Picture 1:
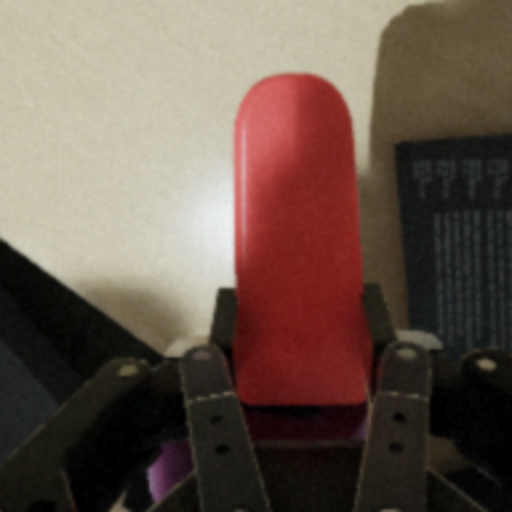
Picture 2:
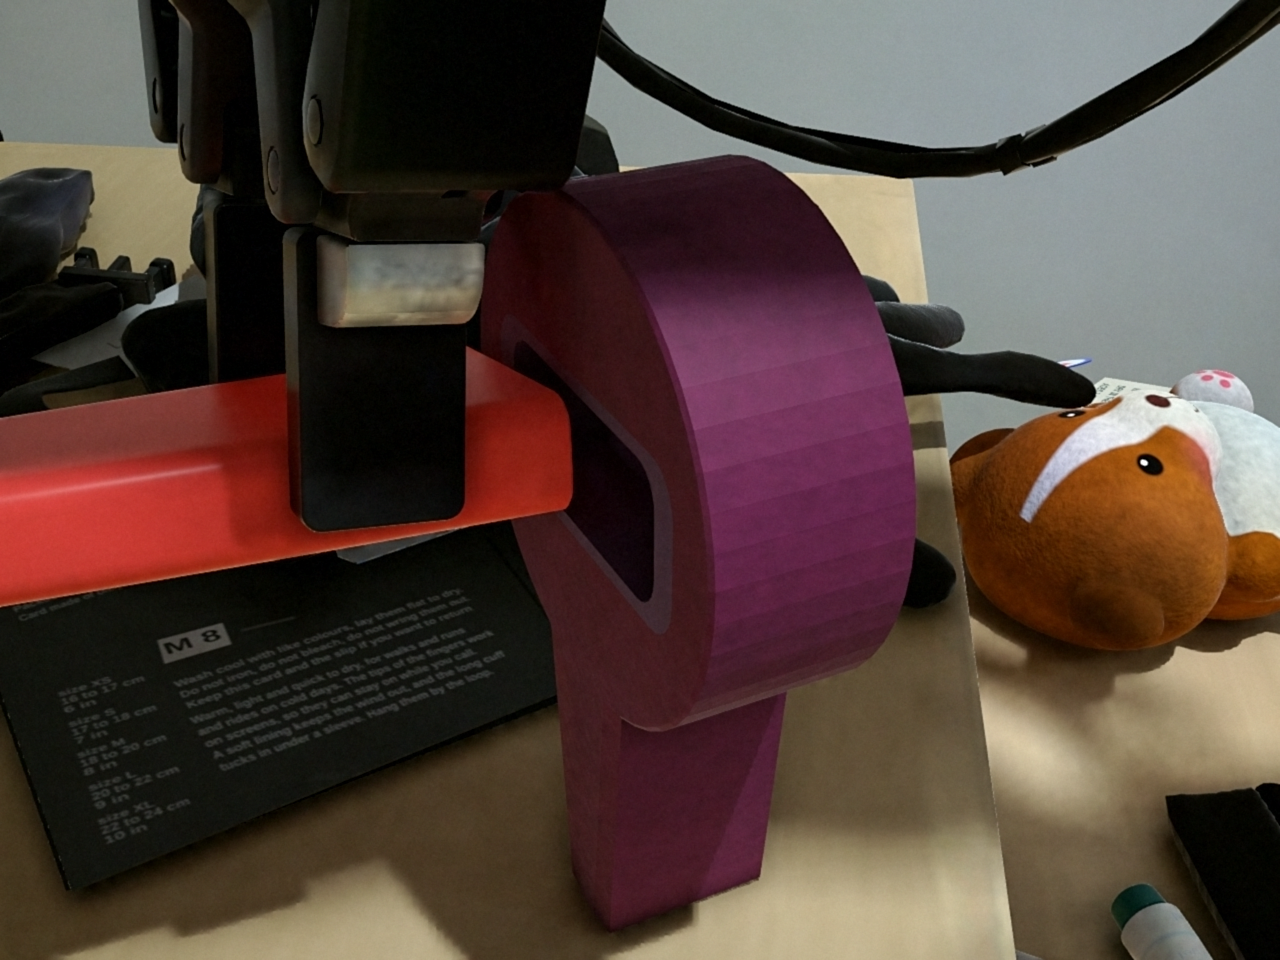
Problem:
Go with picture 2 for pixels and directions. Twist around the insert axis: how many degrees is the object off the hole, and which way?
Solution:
13°, counterclockwise

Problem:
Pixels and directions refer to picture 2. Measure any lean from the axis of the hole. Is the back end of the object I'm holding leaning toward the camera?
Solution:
Yes.

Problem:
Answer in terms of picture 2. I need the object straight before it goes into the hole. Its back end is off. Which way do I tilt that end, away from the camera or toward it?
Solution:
Away from the camera.

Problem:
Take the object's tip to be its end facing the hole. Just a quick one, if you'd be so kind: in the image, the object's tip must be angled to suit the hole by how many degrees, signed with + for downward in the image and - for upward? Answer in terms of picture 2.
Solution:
-4°

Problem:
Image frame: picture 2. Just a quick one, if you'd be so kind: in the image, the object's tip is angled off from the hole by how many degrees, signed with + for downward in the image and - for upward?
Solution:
+4°

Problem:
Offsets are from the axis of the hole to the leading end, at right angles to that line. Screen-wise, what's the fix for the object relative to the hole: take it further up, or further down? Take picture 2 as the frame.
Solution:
Take it further down on the screen.

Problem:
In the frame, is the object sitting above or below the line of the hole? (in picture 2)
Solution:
Above

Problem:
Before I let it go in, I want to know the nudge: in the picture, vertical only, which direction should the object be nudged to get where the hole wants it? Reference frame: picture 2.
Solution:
Down

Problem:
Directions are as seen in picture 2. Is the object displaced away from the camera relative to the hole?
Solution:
Yes

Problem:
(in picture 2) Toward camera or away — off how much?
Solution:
14.5 mm away from the camera.

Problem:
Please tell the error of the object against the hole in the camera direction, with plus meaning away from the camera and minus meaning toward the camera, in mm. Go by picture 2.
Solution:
+14.5 mm
